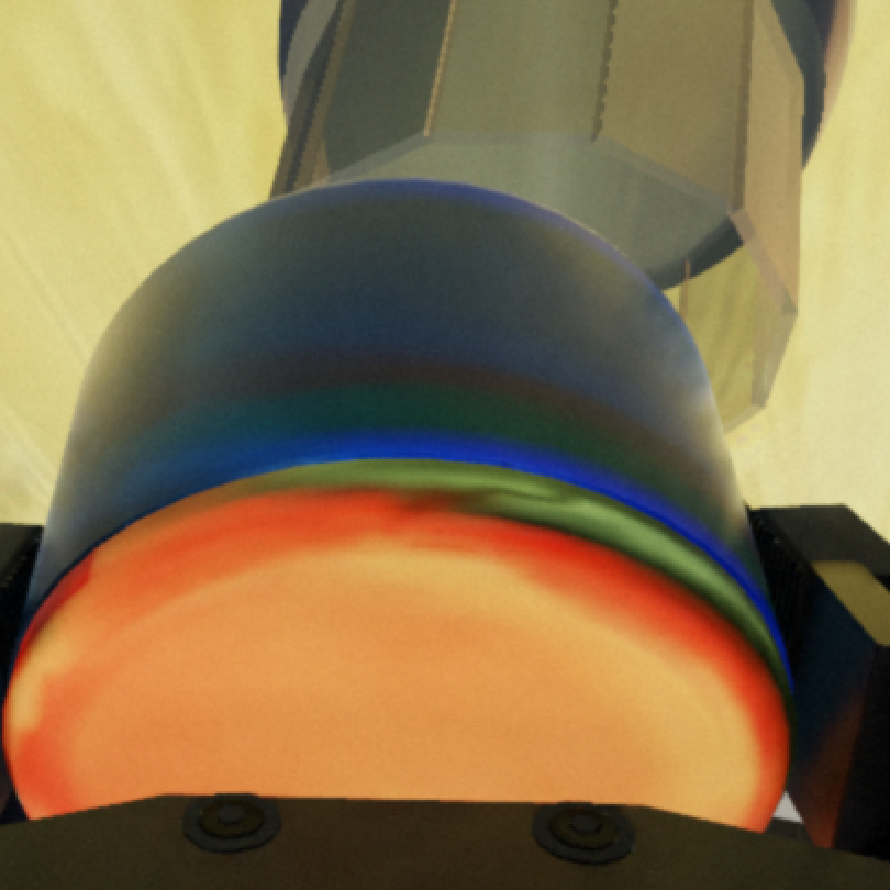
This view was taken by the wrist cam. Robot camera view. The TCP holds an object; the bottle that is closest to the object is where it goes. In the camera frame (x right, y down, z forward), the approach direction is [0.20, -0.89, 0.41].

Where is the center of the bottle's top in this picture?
(506, 347)
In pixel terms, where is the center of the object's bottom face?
(387, 475)
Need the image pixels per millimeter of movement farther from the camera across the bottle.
6.3
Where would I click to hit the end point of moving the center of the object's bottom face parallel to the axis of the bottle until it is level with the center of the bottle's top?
(413, 340)
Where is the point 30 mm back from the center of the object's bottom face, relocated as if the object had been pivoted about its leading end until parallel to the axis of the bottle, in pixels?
(332, 749)
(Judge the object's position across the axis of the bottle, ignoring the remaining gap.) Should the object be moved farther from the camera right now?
No
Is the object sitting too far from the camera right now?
Yes
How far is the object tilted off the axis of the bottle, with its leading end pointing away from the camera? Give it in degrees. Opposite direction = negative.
19
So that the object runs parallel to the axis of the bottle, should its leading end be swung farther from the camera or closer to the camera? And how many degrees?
Closer, 19 degrees
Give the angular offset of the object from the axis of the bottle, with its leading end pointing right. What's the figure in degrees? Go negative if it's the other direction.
-8
